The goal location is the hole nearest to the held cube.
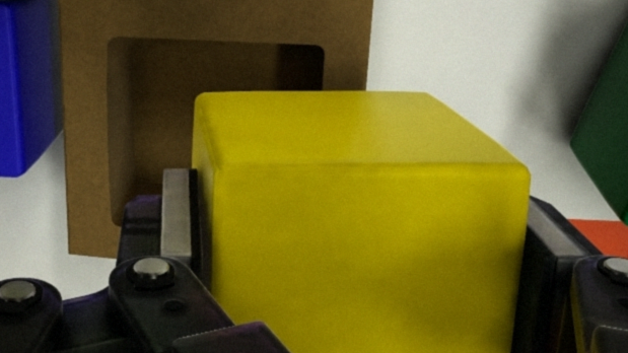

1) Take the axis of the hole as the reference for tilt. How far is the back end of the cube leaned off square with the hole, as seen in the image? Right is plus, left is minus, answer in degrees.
10.0°
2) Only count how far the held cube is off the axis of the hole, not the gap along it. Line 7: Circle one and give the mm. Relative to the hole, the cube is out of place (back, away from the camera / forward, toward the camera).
Forward, toward the camera, 6 mm
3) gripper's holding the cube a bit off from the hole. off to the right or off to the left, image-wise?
to the right
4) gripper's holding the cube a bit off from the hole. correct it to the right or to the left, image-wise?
to the left
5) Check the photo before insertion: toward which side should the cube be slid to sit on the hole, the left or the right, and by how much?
The left, 25 mm
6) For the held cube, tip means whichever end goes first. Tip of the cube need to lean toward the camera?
Yes
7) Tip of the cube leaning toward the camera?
No
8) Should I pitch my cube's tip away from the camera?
No.
